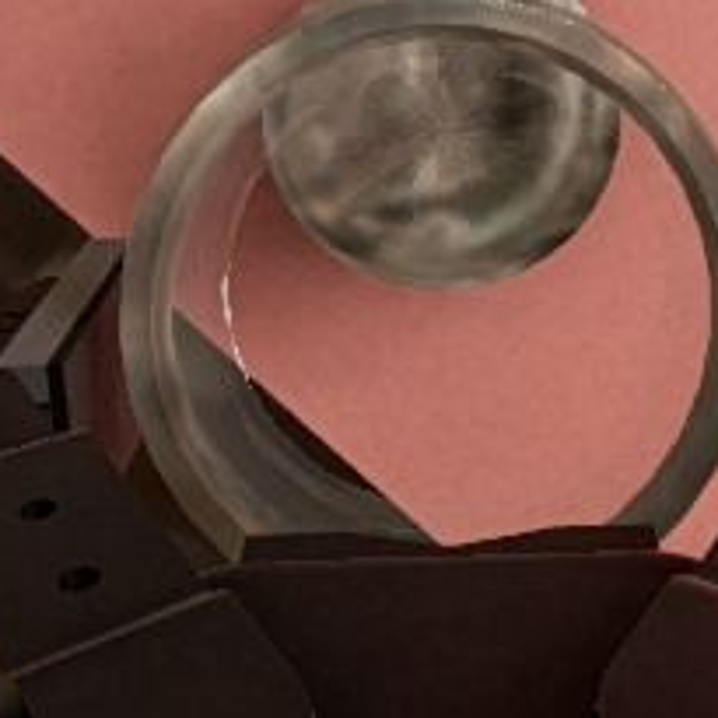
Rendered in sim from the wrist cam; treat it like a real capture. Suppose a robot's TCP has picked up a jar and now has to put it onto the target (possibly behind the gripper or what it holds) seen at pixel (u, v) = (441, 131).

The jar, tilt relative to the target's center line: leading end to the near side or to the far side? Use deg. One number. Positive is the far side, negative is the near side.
21
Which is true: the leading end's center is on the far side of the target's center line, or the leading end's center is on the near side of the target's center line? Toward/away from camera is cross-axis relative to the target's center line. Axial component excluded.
far side
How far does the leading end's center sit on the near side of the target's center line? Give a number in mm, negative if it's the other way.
-11.6
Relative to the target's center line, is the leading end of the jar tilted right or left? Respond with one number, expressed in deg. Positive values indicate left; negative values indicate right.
-1
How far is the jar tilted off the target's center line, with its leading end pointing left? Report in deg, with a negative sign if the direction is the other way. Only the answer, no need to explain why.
-1
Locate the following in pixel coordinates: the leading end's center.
(449,284)
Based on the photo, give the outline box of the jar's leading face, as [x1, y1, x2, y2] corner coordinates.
[218, 58, 674, 516]
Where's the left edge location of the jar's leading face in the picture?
(217,277)
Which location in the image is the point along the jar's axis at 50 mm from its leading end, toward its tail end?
(445,302)
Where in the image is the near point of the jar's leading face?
(458,58)
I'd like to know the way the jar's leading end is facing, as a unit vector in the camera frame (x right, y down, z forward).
[-0.06, 0.06, 1.00]
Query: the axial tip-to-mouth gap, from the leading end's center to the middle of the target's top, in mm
45.8 mm
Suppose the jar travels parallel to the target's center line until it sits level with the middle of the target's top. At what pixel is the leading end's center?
(451,189)
